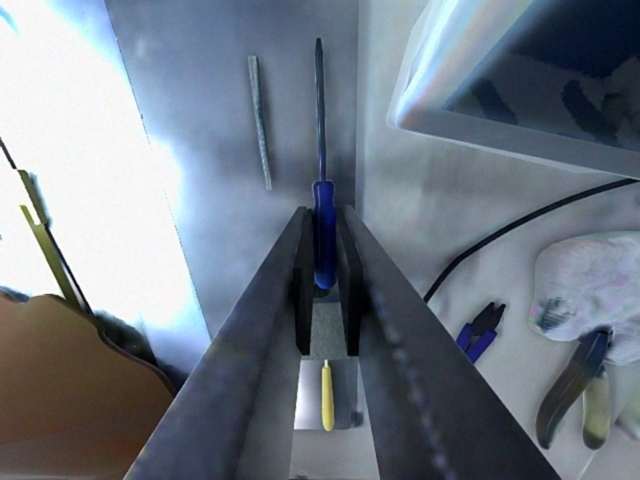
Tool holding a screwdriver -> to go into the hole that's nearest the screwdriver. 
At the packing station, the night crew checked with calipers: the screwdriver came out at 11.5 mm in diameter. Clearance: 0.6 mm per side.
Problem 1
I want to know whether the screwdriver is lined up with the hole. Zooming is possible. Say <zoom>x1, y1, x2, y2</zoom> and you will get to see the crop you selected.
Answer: <zoom>270, 200, 390, 320</zoom>
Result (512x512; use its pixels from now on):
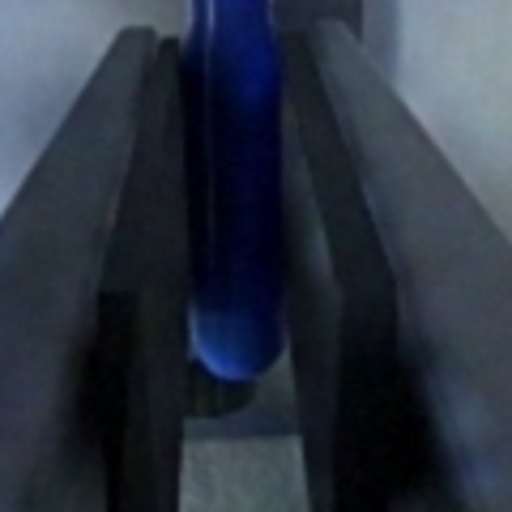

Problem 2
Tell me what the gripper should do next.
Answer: Move the screwdriver 4 mm to the left. Then slide it straight in.

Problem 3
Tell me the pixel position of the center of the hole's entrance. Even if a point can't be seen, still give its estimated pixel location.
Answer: [206, 386]

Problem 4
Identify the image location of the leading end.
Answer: [241, 360]

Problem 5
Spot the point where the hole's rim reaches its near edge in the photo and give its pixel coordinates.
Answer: [206, 418]

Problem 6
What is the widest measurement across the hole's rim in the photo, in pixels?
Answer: 106

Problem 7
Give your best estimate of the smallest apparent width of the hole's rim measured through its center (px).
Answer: 59

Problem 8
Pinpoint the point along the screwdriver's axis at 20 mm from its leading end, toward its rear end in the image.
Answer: [237, 203]

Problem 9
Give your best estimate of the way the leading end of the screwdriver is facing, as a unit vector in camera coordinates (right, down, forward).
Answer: [0.04, 0.94, 0.35]

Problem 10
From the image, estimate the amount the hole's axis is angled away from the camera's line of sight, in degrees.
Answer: 56

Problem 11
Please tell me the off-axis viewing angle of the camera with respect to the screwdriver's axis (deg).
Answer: 57
